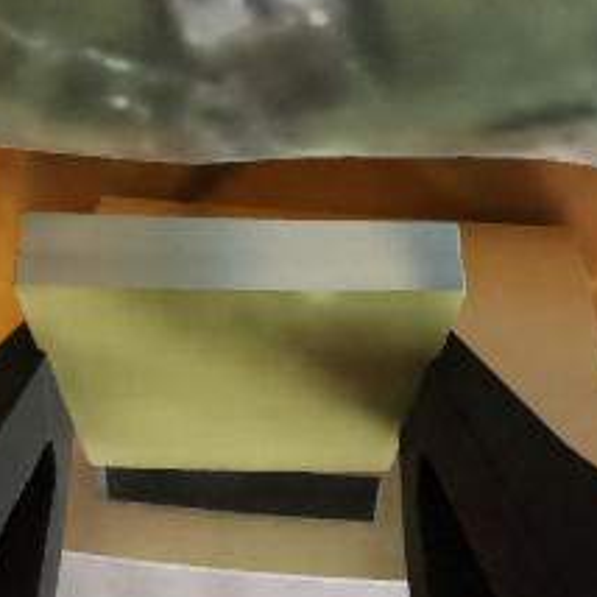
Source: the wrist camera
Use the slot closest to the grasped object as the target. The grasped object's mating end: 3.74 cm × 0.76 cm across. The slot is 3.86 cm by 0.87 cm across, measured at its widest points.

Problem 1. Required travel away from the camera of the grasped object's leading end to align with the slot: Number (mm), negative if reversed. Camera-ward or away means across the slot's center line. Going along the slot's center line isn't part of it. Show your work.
Leading end at (239, 444), slot at (237, 490)
Gap along the axis ≈ 12.6 mm
Pushed straight in, it lands at (238, 506)
Its miss has a component of 15.9 px towards the camera
Scale that way ≈ 5.61 px/mm
Offset = 15.9 / 5.61 = 2.8 mm
So: 2.8
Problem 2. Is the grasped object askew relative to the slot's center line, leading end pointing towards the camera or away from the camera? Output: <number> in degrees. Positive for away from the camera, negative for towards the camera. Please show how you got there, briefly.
If it were straight, the grasped object would be seen about 42° from end-on
It's seen about 18° from end-on
Its rear end leans 42 - 18 = 24° towards the camera, so its leading end points away from the camera
So: 24
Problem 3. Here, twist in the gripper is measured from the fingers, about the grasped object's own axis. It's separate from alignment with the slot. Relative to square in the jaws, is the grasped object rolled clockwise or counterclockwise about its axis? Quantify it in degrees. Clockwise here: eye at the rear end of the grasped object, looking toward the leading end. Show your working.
Across its leading end, its midline runs from (91, 438) to (388, 445)
Square in the fingers, that would run from (91, 438) to (388, 445)
So it's rolled about 0°
So: 0°
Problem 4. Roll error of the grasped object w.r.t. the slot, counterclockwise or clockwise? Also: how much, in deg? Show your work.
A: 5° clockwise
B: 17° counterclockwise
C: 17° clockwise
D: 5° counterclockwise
Across its leading end, its midline runs from (91, 438) to (388, 445)
Matched to the slot, that would run from (92, 427) to (388, 456)
So it's rolled about 5° counterclockwise
So: D
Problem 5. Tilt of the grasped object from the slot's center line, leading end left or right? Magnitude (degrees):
0°
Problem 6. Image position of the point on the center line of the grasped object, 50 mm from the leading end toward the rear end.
(241, 261)
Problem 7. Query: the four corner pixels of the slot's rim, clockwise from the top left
(103, 453), (380, 477), (380, 525), (90, 499)
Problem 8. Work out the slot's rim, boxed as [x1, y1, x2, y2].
[90, 453, 380, 525]
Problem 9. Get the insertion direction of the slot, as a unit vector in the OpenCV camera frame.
[-0.04, 0.89, 0.45]
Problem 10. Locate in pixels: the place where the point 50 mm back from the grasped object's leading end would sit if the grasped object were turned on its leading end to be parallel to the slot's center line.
(250, 95)
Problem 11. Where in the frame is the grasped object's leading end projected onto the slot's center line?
(239, 428)
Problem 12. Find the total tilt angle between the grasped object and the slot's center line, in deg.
25°
